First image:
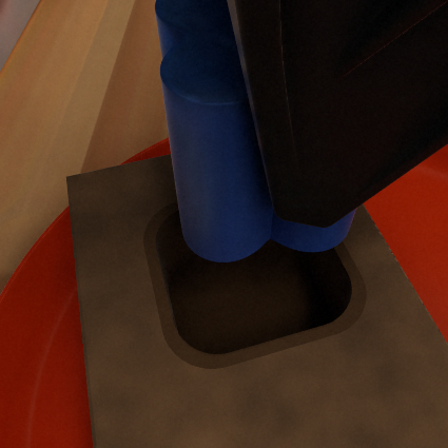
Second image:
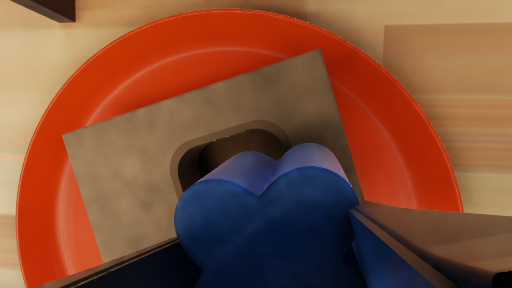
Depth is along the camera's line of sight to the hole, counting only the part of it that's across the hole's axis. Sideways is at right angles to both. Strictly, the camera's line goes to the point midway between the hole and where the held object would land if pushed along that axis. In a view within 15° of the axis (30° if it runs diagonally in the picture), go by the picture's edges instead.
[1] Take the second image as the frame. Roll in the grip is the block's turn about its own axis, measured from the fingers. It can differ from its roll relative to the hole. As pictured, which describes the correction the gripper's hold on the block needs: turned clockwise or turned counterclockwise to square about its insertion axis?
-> It needs to be turned counterclockwise.

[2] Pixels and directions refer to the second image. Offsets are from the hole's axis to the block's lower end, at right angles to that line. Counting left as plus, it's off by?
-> -14.5 mm

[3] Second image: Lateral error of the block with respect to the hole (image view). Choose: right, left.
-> Right

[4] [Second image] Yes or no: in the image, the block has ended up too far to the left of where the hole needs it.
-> No

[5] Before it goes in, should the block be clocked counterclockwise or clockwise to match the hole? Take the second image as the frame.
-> counterclockwise

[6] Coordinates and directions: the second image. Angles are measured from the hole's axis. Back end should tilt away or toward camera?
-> toward

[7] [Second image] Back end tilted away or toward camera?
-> away
